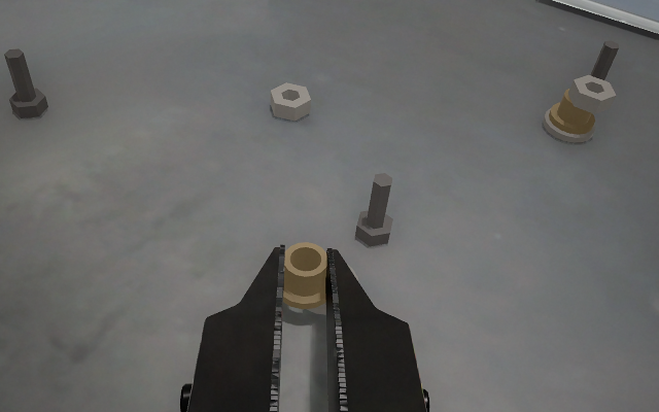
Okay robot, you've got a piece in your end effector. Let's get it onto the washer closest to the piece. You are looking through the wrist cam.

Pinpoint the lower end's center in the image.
(304, 284)
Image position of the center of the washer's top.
(325, 282)
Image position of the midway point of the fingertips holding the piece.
(305, 251)
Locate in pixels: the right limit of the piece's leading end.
(334, 287)
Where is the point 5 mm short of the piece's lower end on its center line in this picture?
(305, 270)
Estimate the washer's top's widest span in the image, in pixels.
67 px
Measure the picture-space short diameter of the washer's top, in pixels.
53 px
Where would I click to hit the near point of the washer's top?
(323, 310)
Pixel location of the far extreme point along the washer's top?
(328, 256)
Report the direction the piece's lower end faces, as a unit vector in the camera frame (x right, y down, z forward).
[-0.06, 0.71, 0.70]
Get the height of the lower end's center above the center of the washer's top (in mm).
3.5 mm
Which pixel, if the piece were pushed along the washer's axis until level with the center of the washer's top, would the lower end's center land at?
(303, 293)
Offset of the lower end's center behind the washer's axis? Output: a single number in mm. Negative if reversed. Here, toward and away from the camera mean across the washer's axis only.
-4.0
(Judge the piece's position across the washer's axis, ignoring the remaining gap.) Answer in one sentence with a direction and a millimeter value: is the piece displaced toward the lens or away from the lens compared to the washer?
It is displaced 4.0 mm toward the lens.
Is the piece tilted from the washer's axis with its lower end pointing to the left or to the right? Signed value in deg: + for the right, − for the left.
1
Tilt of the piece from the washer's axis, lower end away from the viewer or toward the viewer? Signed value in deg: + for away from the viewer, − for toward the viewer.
-1
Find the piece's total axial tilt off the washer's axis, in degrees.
1°
